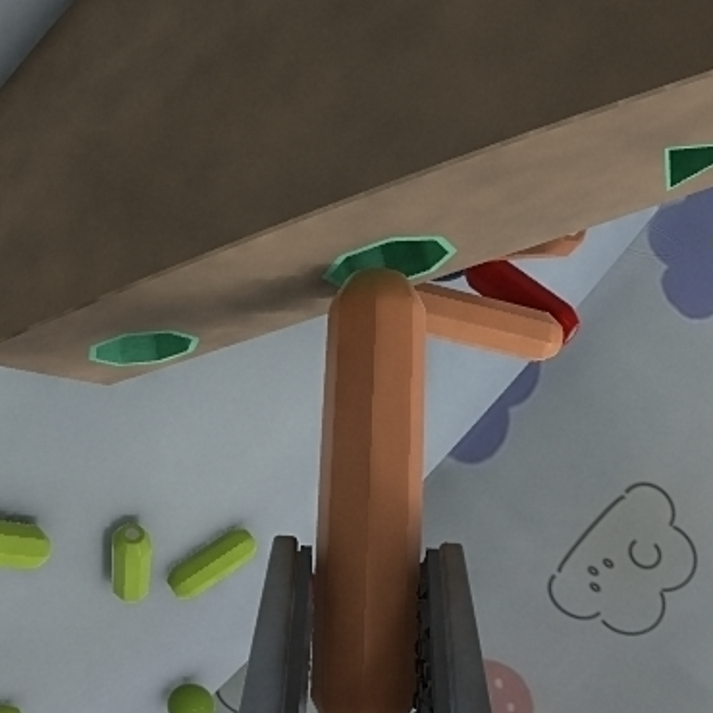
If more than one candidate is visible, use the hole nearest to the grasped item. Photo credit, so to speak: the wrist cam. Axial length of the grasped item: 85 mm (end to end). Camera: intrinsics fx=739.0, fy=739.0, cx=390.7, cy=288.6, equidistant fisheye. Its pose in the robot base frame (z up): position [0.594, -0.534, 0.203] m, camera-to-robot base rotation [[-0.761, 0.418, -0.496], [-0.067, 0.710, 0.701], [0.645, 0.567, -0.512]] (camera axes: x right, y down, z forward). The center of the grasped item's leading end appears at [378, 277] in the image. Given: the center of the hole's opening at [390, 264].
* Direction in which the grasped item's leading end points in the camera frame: [0.03, -0.94, 0.35]
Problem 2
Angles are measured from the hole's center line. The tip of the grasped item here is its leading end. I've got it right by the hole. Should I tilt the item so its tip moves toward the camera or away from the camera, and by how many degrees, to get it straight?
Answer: Tip toward the camera, 3°
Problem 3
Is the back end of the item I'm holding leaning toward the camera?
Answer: Yes.
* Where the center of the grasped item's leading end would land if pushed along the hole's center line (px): [376, 269]
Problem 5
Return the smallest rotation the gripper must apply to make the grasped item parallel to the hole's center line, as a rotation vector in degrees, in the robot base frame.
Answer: [3, -13, 5]
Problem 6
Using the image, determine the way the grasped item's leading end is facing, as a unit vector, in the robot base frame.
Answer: [-0.59, -0.42, -0.69]
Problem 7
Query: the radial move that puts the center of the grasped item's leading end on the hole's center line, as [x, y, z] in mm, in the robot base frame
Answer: [-1.6, -2.0, 1.8]
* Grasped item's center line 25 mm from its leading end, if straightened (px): [406, 404]
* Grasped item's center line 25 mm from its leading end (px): [373, 406]
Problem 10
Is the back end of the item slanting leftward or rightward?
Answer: It slants leftward.
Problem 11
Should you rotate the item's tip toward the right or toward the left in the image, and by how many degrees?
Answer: Toward the left, 14°
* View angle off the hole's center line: 70°
